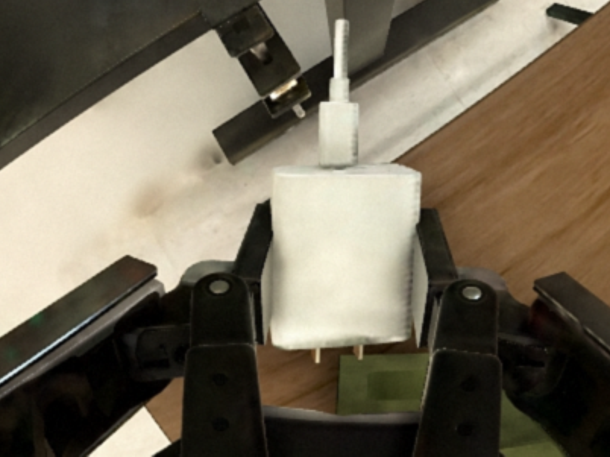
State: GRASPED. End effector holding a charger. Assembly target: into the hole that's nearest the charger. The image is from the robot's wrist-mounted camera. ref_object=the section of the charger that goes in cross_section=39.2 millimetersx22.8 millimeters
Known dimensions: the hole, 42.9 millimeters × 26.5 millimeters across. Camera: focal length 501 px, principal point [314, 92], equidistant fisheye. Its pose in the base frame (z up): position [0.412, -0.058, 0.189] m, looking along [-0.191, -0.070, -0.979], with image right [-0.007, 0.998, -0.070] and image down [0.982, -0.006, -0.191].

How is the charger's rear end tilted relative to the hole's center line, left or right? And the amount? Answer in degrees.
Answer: Right, 2 degrees
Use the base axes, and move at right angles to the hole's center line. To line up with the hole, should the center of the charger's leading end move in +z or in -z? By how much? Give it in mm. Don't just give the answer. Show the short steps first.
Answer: Move right ≈ 29.3 mm, along [0.00, 1.00, 0.08]
Move away from the camera ≈ 15.3 mm, along [0.00, 0.08, -1.00]
z: 29.3 × 0.08 + 15.3 × -1.0 = -13.0 mm
Answer: -z, 13.0 mm
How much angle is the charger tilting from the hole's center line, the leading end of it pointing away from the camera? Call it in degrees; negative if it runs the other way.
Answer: 8
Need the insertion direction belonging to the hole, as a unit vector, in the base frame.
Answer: [1.00, 0.00, 0.00]
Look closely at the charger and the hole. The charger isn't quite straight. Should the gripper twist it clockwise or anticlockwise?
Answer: clockwise
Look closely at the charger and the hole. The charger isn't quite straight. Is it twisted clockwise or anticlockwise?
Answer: anticlockwise
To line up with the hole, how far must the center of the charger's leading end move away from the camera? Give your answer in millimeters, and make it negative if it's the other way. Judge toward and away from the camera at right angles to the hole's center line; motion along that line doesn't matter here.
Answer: 15.3
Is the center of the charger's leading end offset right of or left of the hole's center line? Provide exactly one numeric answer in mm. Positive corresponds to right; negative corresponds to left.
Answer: -29.3
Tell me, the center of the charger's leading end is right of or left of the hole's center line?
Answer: Left
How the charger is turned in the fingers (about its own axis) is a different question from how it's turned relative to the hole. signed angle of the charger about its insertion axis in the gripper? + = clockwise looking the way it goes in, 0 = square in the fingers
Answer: -14°
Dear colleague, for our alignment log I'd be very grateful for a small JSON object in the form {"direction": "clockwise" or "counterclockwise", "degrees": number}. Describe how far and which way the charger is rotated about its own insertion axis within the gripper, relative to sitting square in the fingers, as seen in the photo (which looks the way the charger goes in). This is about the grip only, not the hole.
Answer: {"direction": "counterclockwise", "degrees": 14}
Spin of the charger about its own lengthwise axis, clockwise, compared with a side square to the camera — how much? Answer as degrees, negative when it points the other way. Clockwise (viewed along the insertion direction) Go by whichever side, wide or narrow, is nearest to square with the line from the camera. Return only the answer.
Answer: -14
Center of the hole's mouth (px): [431, 383]
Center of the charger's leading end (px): [336, 357]
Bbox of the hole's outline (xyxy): [364, 365, 506, 401]
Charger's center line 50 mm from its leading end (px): [342, 192]
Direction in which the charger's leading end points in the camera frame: [-0.02, 1.00, -0.06]
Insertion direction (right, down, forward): [-0.01, 0.98, -0.19]
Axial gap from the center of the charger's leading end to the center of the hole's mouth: 14.3 mm
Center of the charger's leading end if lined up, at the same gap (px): [433, 343]
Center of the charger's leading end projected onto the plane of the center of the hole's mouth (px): [336, 400]
